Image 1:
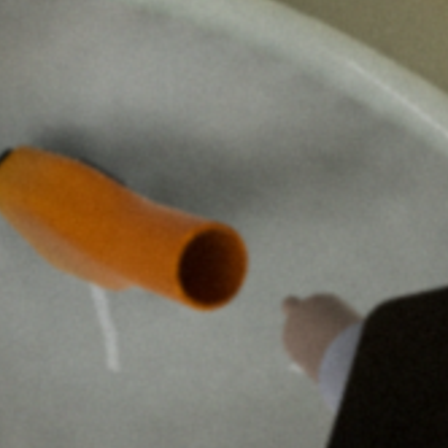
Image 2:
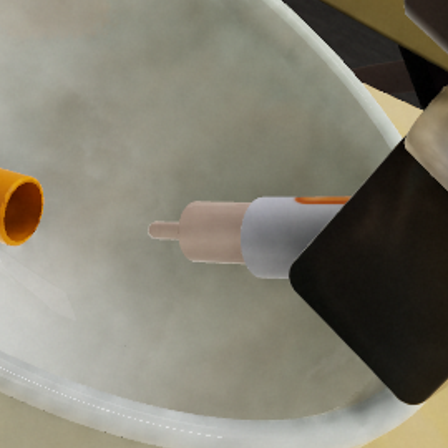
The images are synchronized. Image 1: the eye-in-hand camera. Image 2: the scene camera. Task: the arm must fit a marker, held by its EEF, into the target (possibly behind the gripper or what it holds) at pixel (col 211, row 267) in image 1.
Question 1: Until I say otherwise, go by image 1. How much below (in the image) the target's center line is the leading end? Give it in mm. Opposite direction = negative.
0.9

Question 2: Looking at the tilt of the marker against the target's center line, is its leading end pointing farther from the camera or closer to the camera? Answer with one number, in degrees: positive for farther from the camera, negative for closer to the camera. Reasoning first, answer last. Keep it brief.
Leading end at x=288, y=302
10 mm back along its center line: x=329, y=340
If it were straight, that would be at x=344, y=322
The difference has a component of 7.0 px closer to the camera
At about 7.97 px/mm, that's 7.0 / 7.97 = 0.9 mm
Its rear end leans asin(0.9 / 10) = 5° that way, so its leading end points farther from the camera
So: 5

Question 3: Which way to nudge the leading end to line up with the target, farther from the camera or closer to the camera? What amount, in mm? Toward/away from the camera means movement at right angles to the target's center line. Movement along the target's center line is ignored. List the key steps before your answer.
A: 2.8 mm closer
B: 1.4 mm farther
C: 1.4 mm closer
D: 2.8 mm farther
Image 1: leading end at x=288, y=302, target at x=211, y=267
Image 2: leading end at x=149, y=230, target at x=23, y=211
Let g be the gap along the axis, d the offset away from image 1's camera, and s the offset downward in image 1
s ≈ 0.9 mm
In image 1 it looks 8.7 mm out along the axis: 0.55 g + 0.84 d = 8.7
In image 2 it looks 17.1 mm out along the axis: 0.82 g - 0.38 d - 0.43 s = 17.1
Solving: g = 20.0 mm, d = -2.8 mm
So: D

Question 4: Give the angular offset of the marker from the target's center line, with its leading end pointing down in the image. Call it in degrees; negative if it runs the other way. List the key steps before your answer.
Leading end at x=288, y=302
10 mm back along its center line: x=329, y=340
If it were straight, that would be at x=344, y=322
The difference has a component of 22.5 px down in the image
At about 10.18 px/mm, that's 22.5 / 10.18 = 2.2 mm
Its rear end leans asin(2.2 / 10) = 13° that way, so its leading end points up in the image
So: -13
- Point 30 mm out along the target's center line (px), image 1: x=368, y=321
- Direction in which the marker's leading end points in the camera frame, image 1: [-0.39, -0.43, 0.81]
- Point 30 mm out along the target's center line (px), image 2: x=202, y=267
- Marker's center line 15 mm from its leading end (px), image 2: x=244, y=232
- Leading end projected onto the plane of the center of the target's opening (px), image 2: x=33, y=195
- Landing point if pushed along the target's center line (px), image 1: x=189, y=267
